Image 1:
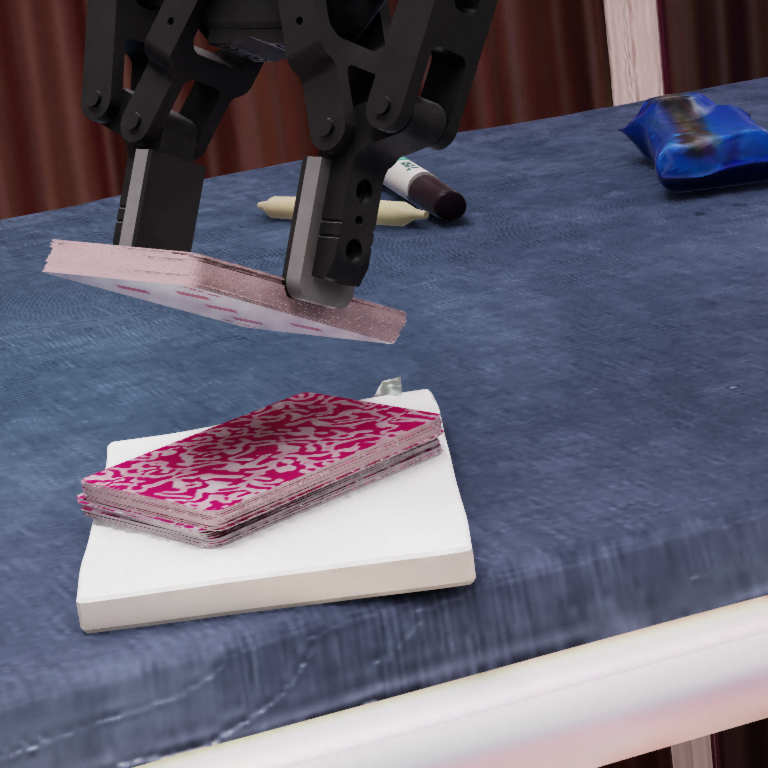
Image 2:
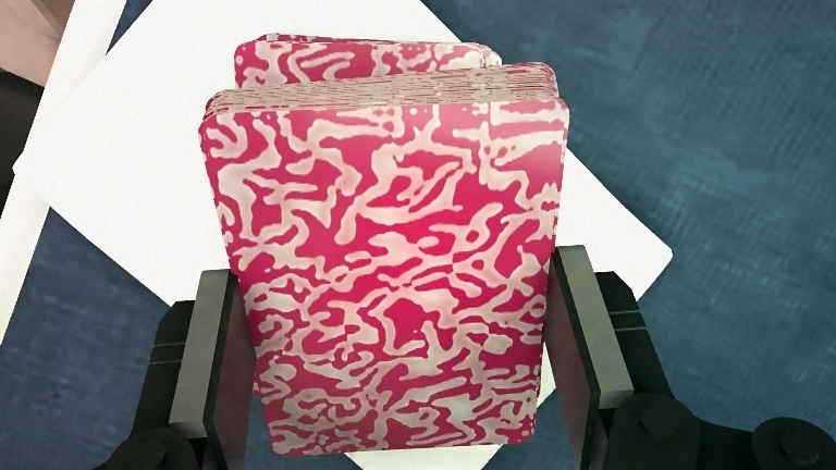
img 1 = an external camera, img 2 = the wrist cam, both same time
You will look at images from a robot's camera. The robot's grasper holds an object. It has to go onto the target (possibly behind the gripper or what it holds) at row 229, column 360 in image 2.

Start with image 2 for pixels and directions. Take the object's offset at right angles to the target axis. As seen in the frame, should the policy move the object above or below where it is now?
Below

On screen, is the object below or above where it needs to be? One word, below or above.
above

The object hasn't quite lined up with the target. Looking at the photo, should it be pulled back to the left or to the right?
It should be pulled back to the left.

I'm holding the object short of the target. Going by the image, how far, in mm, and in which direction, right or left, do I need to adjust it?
8.6 mm, left

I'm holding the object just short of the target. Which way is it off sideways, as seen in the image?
Right.

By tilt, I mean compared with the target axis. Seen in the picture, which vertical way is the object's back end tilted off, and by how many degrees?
Down, 25°

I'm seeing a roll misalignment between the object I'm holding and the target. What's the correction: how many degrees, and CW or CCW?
6° CW
